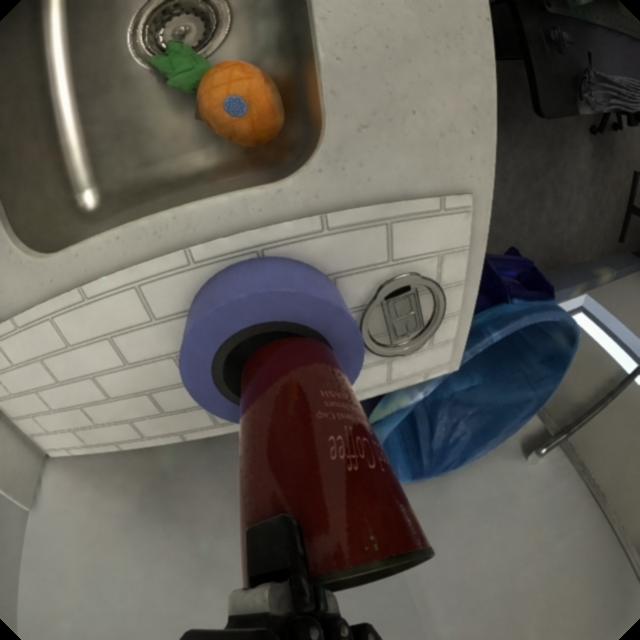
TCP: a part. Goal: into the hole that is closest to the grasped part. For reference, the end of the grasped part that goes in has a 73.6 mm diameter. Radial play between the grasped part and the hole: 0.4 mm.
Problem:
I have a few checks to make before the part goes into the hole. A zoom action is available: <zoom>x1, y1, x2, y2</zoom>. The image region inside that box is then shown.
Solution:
<zoom>110, 220, 480, 590</zoom>
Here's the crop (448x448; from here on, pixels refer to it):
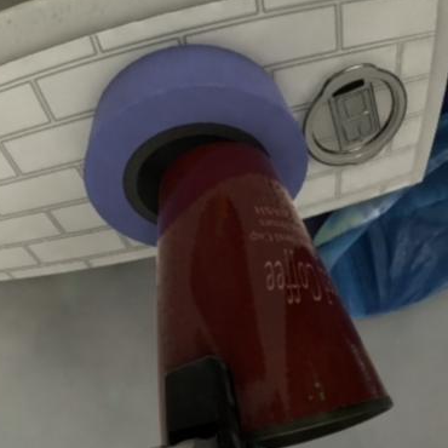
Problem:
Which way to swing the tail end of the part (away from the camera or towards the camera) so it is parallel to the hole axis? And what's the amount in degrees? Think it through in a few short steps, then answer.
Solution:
Leading end at x=219, y=187
50 mm back along its center line: x=234, y=257
If it were straight, that would be at x=235, y=258
The difference has a component of 0.9 px towards the camera
At about 1.06 px/mm, that's 0.9 / 1.06 = 0.8 mm
Its tail end leans asin(0.8 / 50) = 1° that way, so its leading end points away from the camera
Final answer: 1° away
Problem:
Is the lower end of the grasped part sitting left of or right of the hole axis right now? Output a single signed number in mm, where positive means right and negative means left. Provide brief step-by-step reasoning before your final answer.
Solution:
Leading end at x=219, y=187, hole at x=198, y=184
Gap along the axis ≈ 5.7 mm
Pushed straight in, it lands at x=217, y=180
Its miss has a component of 19.4 px right
Scale that way ≈ 1.68 px/mm
Offset = 19.4 / 1.68 = 11.5 mm
Final answer: 11.5
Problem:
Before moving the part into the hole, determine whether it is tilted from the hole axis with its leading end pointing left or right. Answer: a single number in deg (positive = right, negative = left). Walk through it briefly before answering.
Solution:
Leading end at x=219, y=187
50 mm back along its center line: x=234, y=257
If it were straight, that would be at x=235, y=258
The difference has a component of 1.0 px left
At about 2.03 px/mm, that's 1.0 / 2.03 = 0.5 mm
Its tail end leans asin(0.5 / 50) = 1° that way, so its leading end points right
Final answer: 1
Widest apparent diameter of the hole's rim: 124 px
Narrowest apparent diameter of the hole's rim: 88 px
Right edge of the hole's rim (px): x=259, y=173
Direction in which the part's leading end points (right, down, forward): [-0.21, -0.56, 0.80]
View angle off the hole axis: 46°
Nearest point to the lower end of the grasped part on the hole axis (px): x=200, y=191
